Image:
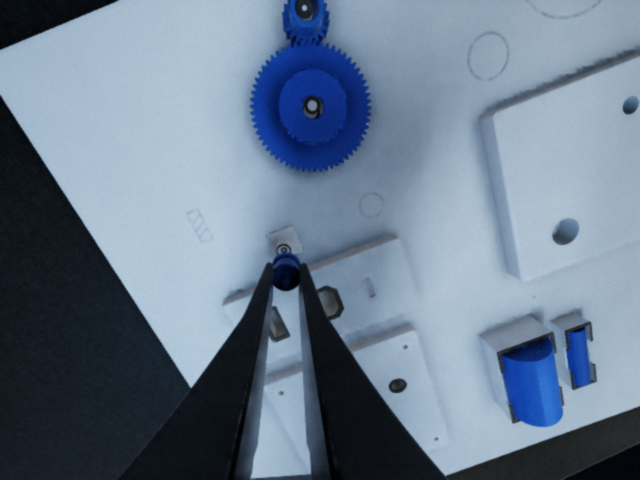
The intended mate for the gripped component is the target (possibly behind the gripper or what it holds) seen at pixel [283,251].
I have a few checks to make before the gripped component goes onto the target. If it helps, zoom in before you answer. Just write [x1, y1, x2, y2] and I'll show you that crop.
[230, 210, 330, 310]
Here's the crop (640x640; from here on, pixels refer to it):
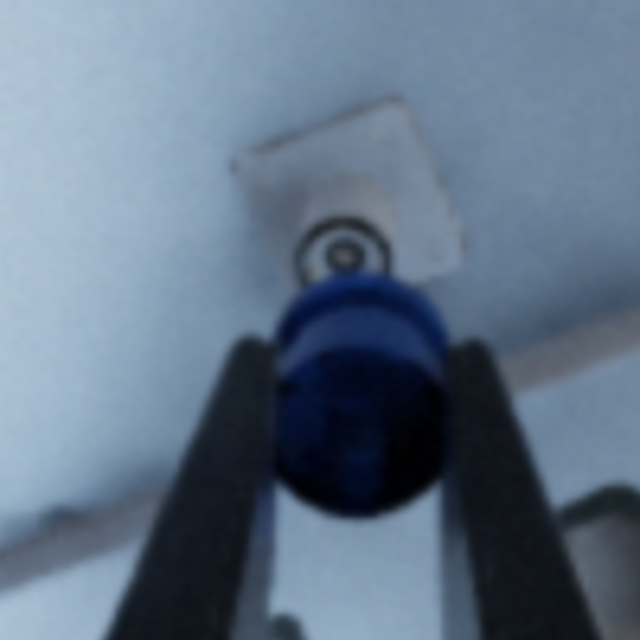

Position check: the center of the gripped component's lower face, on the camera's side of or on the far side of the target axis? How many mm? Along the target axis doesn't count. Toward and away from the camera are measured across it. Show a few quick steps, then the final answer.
Leading end at [360, 357], target at [344, 264]
Gap along the axis ≈ 16.2 mm
Pushed straight on, it lands at [366, 289]
Its miss has a component of 22.7 px away from the camera
Scale that way ≈ 10.86 px/mm
Offset = 22.7 / 10.86 = 2.1 mm
Answer: far side, 2.1 mm

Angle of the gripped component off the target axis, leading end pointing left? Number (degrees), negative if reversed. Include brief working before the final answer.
Leading end at [360, 357]
20 mm back along its center line: [358, 465]
If it were straight, that would be at [351, 463]
The difference has a component of 7.4 px right
At about 14.68 px/mm, that's 7.4 / 14.68 = 0.5 mm
Its tail end leans asin(0.5 / 20) = 1° that way, so its leading end points left
Answer: +1
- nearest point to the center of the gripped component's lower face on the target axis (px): [335, 329]
